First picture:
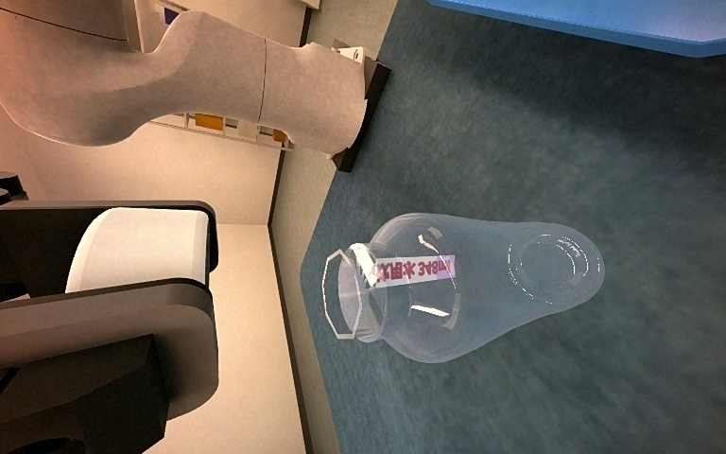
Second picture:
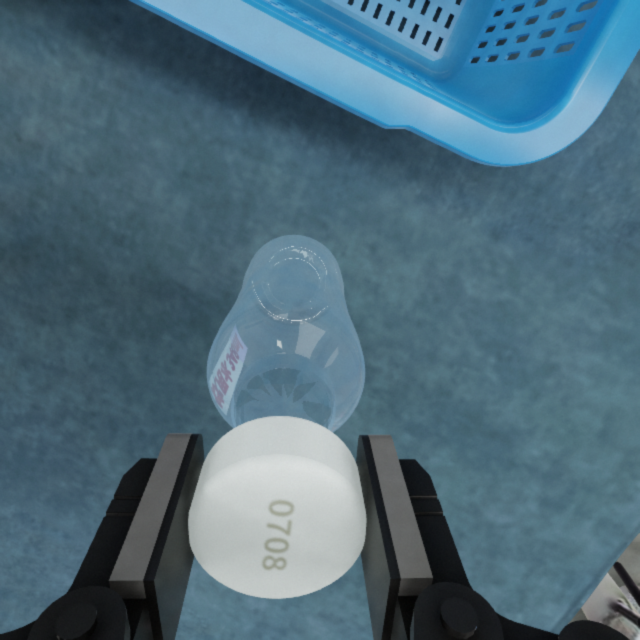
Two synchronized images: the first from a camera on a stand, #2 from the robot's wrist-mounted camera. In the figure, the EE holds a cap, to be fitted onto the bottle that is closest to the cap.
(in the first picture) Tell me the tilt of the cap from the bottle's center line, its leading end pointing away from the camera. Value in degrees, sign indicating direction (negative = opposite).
0

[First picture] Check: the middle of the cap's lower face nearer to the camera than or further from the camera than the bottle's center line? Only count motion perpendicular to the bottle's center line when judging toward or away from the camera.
nearer
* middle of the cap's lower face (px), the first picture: [207, 286]
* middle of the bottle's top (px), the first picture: [338, 293]
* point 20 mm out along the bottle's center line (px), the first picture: [277, 302]
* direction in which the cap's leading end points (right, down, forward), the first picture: [0.84, 0.01, 0.54]
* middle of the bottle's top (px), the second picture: [282, 425]
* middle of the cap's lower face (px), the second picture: [280, 480]
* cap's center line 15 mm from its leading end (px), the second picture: [278, 530]
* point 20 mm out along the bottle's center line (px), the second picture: [278, 465]
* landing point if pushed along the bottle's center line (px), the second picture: [286, 400]
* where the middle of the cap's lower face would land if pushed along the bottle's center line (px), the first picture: [345, 273]
